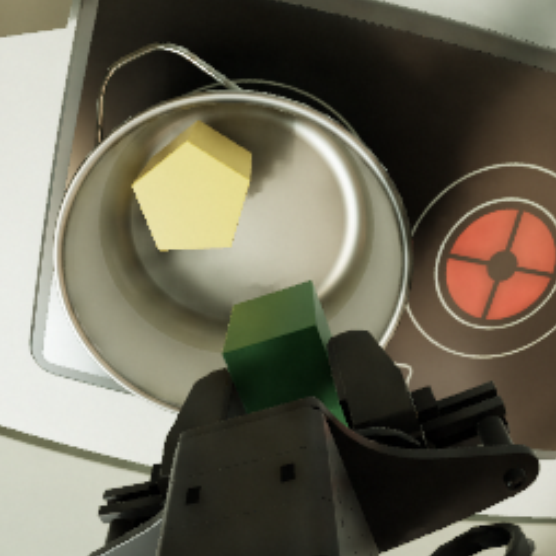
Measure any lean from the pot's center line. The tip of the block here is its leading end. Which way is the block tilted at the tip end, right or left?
Right
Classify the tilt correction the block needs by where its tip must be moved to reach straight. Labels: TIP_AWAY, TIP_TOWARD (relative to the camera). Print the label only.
TIP_TOWARD
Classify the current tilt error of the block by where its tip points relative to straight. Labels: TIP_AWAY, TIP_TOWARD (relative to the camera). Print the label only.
TIP_AWAY
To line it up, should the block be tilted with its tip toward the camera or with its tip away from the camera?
Tilt it 5° with its tip toward the camera.
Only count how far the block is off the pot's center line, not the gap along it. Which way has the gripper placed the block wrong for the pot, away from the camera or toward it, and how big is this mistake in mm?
Away from the camera, 19 mm.
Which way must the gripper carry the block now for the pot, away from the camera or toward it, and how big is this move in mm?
Toward the camera, 19 mm.
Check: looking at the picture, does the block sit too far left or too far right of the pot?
Too far right
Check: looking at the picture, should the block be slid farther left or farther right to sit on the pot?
Farther left
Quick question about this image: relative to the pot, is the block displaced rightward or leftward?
It's displaced rightward.
